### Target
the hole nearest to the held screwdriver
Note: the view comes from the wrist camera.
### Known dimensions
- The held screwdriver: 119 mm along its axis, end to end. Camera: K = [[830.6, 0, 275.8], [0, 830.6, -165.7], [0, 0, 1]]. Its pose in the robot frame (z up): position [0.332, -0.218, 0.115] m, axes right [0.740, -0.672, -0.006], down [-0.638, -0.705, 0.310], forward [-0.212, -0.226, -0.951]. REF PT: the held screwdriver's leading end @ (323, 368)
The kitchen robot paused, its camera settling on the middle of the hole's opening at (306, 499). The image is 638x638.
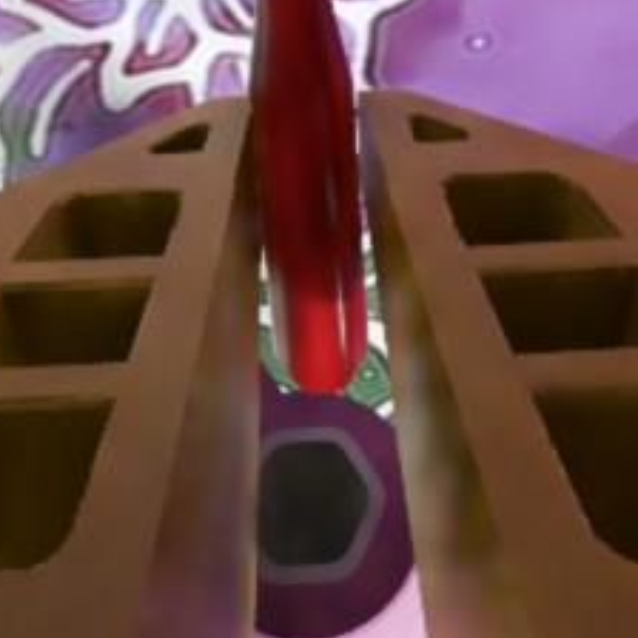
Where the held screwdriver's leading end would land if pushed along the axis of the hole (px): (334, 483)

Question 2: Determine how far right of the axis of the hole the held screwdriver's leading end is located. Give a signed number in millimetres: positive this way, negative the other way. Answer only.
+3.6
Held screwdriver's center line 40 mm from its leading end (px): (296, 45)

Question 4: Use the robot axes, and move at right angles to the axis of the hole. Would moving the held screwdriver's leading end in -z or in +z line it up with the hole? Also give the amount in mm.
+z, 1.6 mm

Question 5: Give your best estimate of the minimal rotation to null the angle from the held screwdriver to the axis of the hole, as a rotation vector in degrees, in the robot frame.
[4, -3, 1]

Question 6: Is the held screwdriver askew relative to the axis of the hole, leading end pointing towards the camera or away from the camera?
Towards

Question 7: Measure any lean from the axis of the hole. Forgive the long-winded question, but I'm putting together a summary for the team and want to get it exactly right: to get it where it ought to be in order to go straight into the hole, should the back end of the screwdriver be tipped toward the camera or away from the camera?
Toward

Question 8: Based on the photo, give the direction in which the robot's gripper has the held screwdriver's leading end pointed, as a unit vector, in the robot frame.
[-0.61, -0.79, 0.10]
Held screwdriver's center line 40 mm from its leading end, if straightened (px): (291, 65)
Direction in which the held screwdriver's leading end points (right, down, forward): [0.08, 0.97, 0.22]

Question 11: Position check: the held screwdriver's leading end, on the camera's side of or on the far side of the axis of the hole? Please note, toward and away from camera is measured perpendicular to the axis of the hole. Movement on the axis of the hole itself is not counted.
Far side

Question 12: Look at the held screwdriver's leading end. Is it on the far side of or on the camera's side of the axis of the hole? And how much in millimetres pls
Far side, 1.4 mm
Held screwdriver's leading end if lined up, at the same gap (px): (292, 384)
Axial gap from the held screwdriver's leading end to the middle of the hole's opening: 18.3 mm
